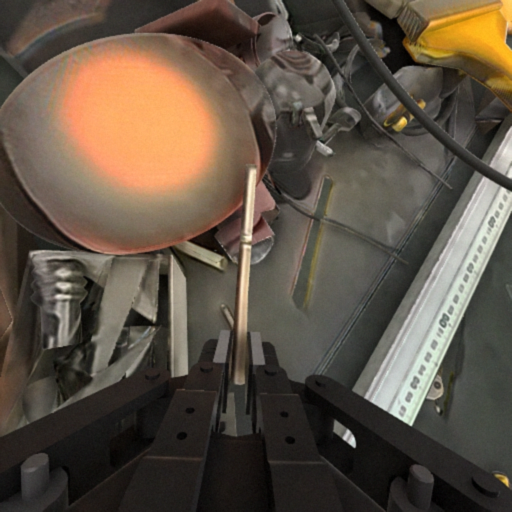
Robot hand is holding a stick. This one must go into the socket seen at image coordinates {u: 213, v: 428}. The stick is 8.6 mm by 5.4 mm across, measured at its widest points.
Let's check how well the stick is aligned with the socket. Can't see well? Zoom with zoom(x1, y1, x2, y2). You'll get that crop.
zoom(150, 320, 300, 470)
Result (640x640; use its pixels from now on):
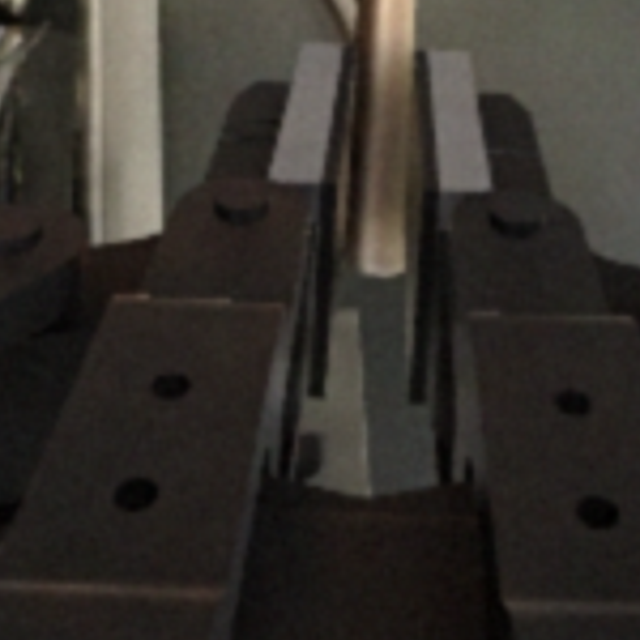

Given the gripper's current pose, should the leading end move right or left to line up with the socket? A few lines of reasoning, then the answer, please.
Leading end at (372, 267), socket at (269, 462)
Gap along the axis ≈ 15.7 mm
Pushed straight in, it lands at (380, 392)
Its miss has a component of 116.2 px right
Scale that way ≈ 8.51 px/mm
Offset = 116.2 / 8.51 = 13.7 mm
Final answer: Left

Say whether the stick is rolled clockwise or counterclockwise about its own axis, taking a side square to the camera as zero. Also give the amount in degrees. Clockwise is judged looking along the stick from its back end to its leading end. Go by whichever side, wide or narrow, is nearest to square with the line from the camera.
Counterclockwise, 3 deg

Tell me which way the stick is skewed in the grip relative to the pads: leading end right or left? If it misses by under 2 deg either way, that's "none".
none

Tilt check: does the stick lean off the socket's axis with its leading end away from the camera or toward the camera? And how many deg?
Away, 1 deg

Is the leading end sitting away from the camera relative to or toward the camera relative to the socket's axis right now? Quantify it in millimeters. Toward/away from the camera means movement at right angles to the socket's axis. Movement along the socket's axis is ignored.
Away, 11.0 mm

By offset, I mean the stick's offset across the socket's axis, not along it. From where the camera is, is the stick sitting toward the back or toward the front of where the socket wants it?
back
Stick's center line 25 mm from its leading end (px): (385, 67)
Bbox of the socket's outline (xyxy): [214, 433, 322, 490]
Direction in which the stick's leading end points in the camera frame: [-0.06, 1.00, 0.01]
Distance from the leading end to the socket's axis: 17.5 mm
